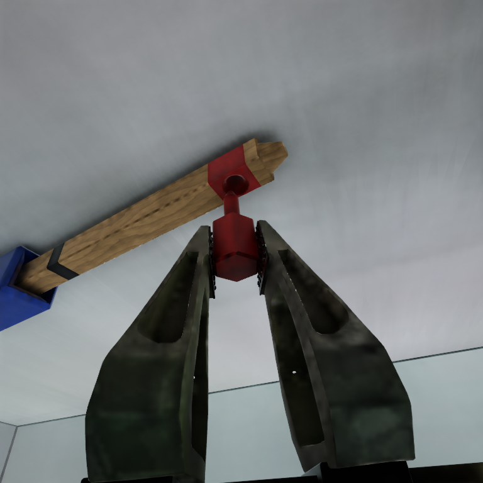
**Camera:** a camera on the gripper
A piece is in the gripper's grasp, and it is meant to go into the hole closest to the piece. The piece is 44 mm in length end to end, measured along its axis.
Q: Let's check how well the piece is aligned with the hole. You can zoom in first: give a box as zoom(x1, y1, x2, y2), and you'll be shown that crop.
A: zoom(190, 150, 290, 250)
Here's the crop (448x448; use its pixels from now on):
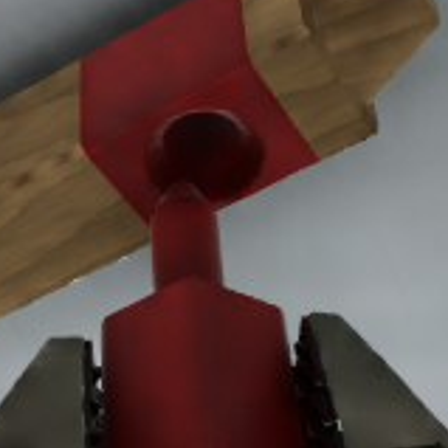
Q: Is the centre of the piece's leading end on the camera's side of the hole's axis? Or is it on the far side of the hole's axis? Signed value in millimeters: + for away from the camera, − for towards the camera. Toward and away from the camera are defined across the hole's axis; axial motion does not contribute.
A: 2.2
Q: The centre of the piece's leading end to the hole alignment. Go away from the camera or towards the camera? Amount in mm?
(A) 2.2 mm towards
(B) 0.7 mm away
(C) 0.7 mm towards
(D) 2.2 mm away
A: A
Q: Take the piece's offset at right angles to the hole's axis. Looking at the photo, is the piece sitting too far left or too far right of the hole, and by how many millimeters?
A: Too far left, 2.6 mm
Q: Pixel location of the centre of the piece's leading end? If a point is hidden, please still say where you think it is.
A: (181, 191)
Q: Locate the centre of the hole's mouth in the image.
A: (203, 157)
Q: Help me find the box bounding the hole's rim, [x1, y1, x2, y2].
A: [148, 112, 258, 199]
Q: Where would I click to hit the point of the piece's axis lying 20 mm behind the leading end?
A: (192, 328)
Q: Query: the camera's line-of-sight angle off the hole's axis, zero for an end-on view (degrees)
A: 39.7
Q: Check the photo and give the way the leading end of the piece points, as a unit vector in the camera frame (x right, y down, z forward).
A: [-0.07, -0.75, 0.66]
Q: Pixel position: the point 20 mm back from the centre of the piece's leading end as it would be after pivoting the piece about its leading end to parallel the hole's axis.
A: (191, 330)
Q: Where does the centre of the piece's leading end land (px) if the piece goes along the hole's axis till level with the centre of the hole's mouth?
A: (180, 175)
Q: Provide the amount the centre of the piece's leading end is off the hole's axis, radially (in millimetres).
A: 3.4
